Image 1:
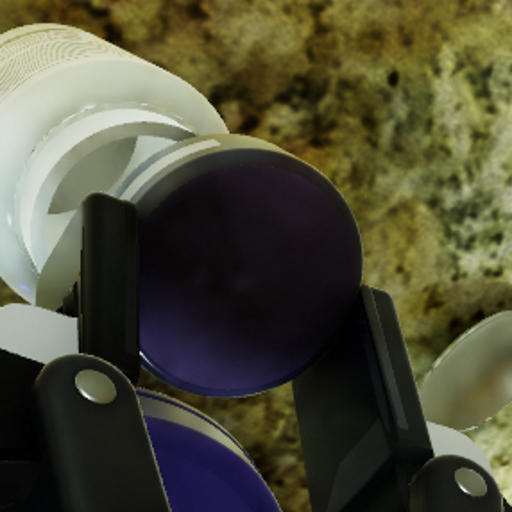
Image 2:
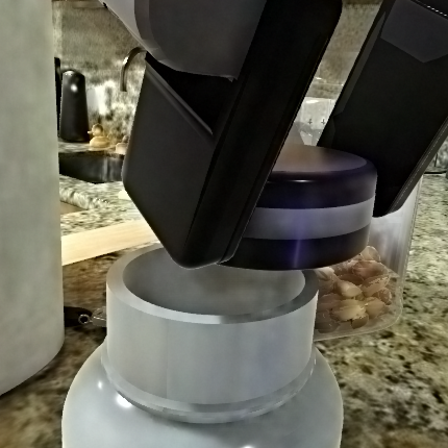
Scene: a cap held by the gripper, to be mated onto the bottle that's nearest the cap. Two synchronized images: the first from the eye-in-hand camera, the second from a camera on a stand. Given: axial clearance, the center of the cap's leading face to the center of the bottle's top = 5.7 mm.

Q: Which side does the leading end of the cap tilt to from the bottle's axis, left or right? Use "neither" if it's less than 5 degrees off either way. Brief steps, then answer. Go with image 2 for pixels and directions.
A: Leading end at [262, 229]
10 mm back along its center line: [265, 178]
If it were straight, that would be at [266, 177]
The difference has a component of 0.8 px left
At about 5.41 px/mm, that's 0.8 / 5.41 = 0.1 mm
Its tail end leans asin(0.1 / 10) = 1° that way, so its leading end points right
Answer: neither
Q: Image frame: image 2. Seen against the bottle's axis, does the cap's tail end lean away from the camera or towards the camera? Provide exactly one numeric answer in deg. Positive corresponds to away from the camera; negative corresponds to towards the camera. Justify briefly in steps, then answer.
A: Leading end at [262, 229]
10 mm back along its center line: [265, 178]
If it were straight, that would be at [266, 177]
The difference has a component of 0.2 px towards the camera
At about 0.99 px/mm, that's 0.2 / 0.99 = 0.2 mm
Its tail end leans asin(0.2 / 10) = 1° that way, so its leading end points away from the camera
Answer: -1
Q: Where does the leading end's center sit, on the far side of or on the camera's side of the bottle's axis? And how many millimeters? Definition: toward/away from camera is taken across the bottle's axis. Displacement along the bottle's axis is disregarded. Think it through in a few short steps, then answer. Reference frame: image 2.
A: Image 2: leading end at [262, 229], bottle at [216, 271]
Image 1: leading end at [215, 253], bottle at [140, 229]
Let g be the gap along the axis, d the offset away from image 2's camera, and s the offset to the right in image 2
s ≈ 7.7 mm
In image 2 it looks 8.3 mm out along the axis: 0.92 g + 0.39 d - 0.02 s = 8.3
In image 1 it looks 6.2 mm across the axis (right is positive): 0.97 d - 0.25 s = 6.2
Solving: g = 5.6 mm, d = 8.4 mm
Answer: far side, 8.4 mm
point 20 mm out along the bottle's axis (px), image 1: [173, 264]
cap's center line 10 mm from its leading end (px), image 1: [233, 271]
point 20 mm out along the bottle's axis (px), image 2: [222, 157]
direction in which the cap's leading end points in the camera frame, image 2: [-0.07, 0.96, 0.27]
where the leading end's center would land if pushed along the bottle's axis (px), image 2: [259, 257]
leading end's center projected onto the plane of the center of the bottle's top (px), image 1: [205, 244]
